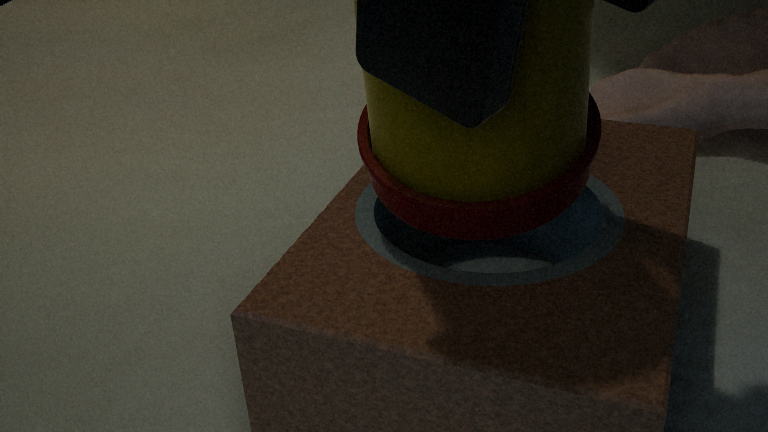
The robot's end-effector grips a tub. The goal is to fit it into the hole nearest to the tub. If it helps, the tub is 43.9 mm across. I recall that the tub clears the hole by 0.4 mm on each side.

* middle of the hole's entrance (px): (487, 207)
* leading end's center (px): (478, 159)
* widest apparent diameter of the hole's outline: 231 px
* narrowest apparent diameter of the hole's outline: 116 px
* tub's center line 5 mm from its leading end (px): (477, 139)
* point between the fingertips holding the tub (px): (517, 39)
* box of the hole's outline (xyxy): [374, 156, 604, 273]
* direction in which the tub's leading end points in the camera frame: [0.11, 0.67, 0.73]
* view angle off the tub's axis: 46°
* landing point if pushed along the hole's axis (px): (476, 206)
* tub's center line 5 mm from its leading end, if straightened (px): (478, 135)

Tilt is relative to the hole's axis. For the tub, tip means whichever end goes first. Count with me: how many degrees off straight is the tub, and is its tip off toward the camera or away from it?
17 degrees, away from the camera.

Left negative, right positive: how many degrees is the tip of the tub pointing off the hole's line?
2°
